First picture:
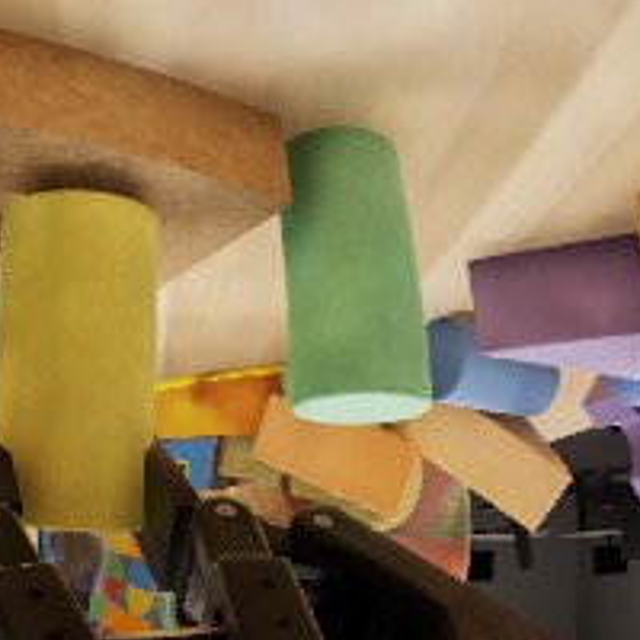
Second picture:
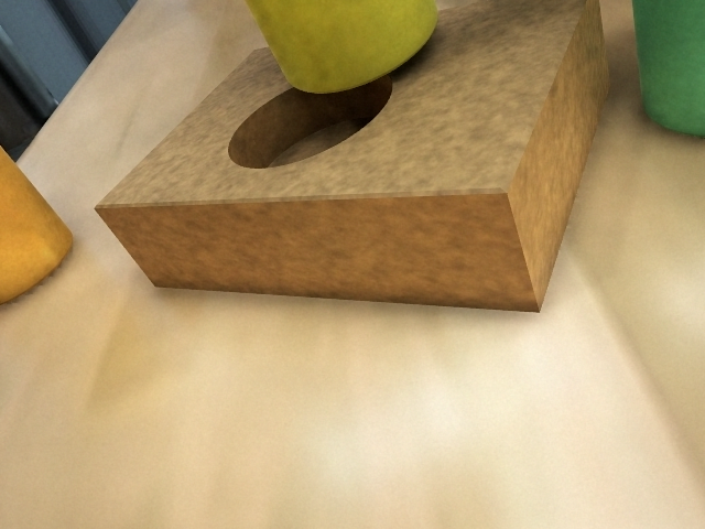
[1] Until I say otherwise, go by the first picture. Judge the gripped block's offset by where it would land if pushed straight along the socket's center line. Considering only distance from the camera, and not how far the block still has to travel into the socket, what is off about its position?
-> It is too close to the camera

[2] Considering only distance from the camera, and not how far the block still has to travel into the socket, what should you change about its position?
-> Move it farther from the camera

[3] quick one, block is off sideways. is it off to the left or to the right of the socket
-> to the right

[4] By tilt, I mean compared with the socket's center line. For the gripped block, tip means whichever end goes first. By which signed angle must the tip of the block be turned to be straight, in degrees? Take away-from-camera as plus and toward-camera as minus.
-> +8°
